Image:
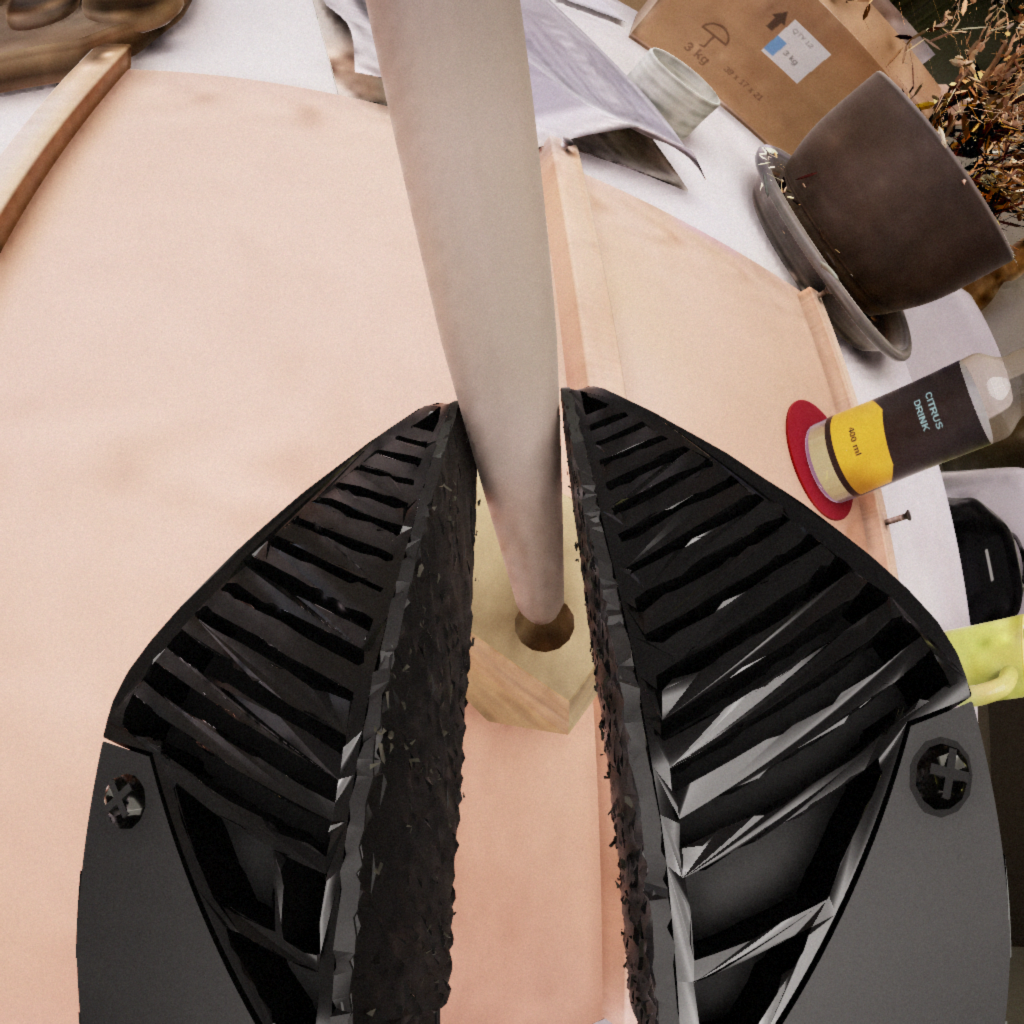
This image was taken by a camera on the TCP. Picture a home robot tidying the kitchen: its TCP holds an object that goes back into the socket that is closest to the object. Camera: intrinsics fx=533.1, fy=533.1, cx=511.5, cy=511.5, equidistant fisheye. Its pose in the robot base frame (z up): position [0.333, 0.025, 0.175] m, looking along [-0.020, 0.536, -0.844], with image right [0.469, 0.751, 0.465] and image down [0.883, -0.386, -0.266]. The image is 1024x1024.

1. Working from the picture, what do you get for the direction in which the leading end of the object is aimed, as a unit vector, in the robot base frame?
[0.61, 0.24, -0.75]
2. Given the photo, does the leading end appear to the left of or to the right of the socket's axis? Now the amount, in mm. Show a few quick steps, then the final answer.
Leading end at (541, 610), socket at (544, 623)
Gap along the axis ≈ 6.8 mm
Pushed straight in, it lands at (543, 622)
Its miss has a component of 1.1 px to the left
Scale that way ≈ 4.99 px/mm
Offset = 1.1 / 4.99 = 0.2 mm
Answer: 0.2 mm left
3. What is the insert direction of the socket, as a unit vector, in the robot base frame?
[0.50, 0.31, -0.81]
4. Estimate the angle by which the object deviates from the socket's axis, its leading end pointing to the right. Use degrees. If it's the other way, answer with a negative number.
1
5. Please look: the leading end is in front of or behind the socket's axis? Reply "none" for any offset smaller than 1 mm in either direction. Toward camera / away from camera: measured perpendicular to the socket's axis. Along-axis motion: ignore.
none
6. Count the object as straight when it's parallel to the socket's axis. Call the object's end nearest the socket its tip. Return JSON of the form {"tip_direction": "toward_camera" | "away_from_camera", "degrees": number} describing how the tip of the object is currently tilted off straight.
{"tip_direction": "toward_camera", "degrees": 8}
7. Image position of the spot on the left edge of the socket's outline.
(514, 626)
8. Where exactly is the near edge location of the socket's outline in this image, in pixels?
(547, 652)
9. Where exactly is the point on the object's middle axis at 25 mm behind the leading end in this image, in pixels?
(529, 527)
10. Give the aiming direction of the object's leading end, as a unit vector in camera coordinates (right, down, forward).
[0.12, 0.65, 0.75]
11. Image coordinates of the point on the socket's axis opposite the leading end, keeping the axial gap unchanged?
(543, 611)
